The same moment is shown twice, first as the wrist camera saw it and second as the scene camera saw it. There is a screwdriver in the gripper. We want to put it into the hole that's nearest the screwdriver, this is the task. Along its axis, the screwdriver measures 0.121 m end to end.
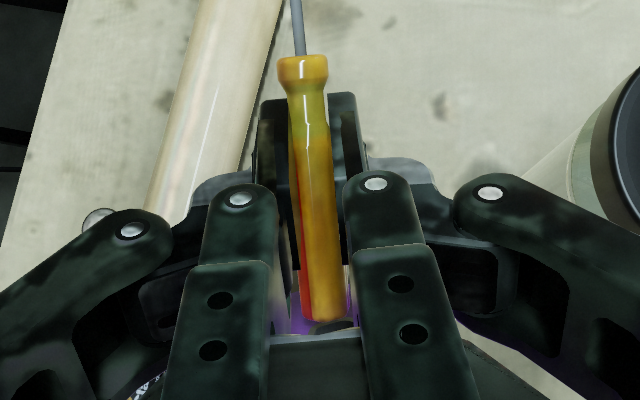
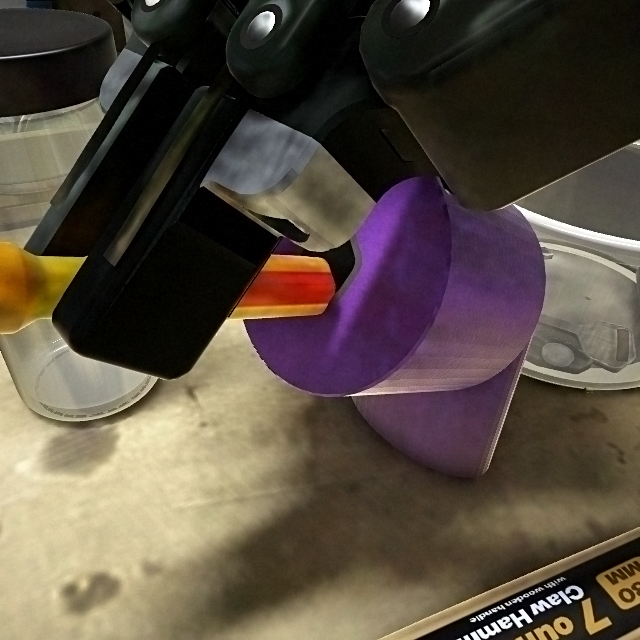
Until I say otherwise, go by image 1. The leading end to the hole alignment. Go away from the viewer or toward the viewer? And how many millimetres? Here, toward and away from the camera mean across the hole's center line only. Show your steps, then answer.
Image 1: leading end at [326, 314], hole at [341, 336]
Image 2: leading end at [316, 285], hole at [326, 260]
Let g be the gap along the axis, d the offset away from image 1's camera, and s the offset to the right in image 1
s ≈ -3.1 mm
In image 1 it looks 5.4 mm out along the axis: 0.86 g + 0.52 d + 0.01 s = 5.4
In image 2 it looks 5.2 mm across the axis (down is positive): 0.97 d - 0.25 s = 5.2
Solving: g = 3.6 mm, d = 4.6 mm
Answer: 4.6 mm toward
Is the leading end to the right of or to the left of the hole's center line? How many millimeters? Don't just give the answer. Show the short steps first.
Leading end at [326, 314], hole at [341, 336]
Gap along the axis ≈ 3.5 mm
Pushed straight in, it lands at [327, 327]
Its miss has a component of 13.1 px to the left
Scale that way ≈ 4.22 px/mm
Offset = 13.1 / 4.22 = 3.1 mm
Answer: 3.1 mm left
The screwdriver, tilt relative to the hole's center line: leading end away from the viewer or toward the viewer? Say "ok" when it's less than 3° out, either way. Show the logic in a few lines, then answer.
Leading end at [326, 314]
50 mm back along its center line: [305, 104]
If it were straight, that would be at [308, 108]
The difference has a component of 6.1 px away from the viewer
At about 0.96 px/mm, that's 6.1 / 0.96 = 6.4 mm
Its tail end leans asin(6.4 / 50) = 7° that way, so its leading end points toward the viewer
Answer: Toward
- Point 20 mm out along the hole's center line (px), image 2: [254, 243]
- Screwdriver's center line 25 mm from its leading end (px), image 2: [211, 286]
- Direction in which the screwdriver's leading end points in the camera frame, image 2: [0.68, -0.05, 0.73]
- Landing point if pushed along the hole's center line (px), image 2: [327, 287]
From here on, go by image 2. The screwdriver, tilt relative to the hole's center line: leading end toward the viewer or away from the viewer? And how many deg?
2° toward
